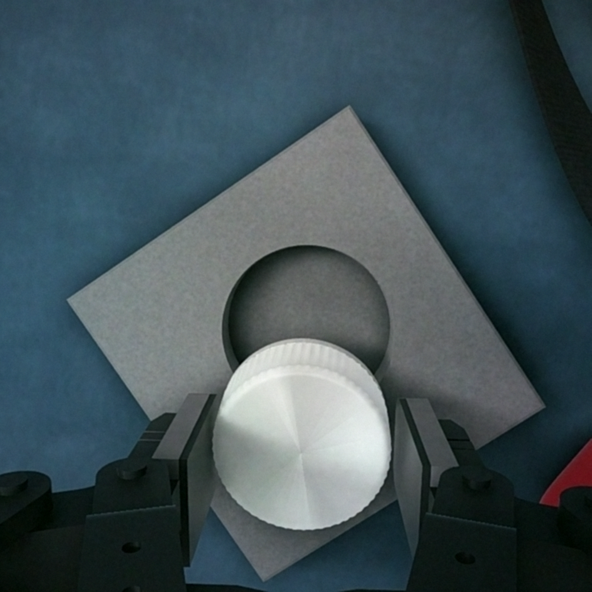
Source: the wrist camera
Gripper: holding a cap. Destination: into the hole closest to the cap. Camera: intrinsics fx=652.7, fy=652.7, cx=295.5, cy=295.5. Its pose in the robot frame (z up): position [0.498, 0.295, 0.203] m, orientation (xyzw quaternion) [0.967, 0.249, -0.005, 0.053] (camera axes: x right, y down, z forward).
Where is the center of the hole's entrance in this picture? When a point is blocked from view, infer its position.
(307, 332)
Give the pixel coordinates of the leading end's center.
(304, 416)
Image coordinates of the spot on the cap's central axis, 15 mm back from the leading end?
(302, 445)
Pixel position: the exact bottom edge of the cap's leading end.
(304, 491)
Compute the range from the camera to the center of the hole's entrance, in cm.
16.5 cm
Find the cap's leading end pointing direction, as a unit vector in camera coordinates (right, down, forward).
[0.04, -0.25, 0.97]
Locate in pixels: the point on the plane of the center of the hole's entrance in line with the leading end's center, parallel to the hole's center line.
(304, 410)
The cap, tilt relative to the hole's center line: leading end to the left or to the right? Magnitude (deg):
0°
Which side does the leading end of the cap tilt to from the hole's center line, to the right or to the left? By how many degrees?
0°
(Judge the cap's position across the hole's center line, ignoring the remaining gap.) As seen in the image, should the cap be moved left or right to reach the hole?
Right
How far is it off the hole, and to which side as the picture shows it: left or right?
1 mm to the left
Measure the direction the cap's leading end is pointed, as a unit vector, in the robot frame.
[-0.07, 0.13, -0.99]
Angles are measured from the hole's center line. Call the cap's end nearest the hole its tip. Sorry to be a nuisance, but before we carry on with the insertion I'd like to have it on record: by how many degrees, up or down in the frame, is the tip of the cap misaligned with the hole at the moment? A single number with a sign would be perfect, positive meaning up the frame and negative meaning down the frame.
+9°
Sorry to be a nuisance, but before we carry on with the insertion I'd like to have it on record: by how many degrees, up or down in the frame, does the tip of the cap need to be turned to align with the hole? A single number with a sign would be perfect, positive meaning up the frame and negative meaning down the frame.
-9°
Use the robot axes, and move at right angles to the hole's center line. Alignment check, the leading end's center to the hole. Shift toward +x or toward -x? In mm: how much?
-x, 9 mm
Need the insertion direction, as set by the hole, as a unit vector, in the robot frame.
[0.00, 0.00, -1.00]
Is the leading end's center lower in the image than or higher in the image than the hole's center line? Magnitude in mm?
Lower, 20 mm
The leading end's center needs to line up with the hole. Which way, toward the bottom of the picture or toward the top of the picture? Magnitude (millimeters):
Up, 20 mm
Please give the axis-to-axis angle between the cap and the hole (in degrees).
9°
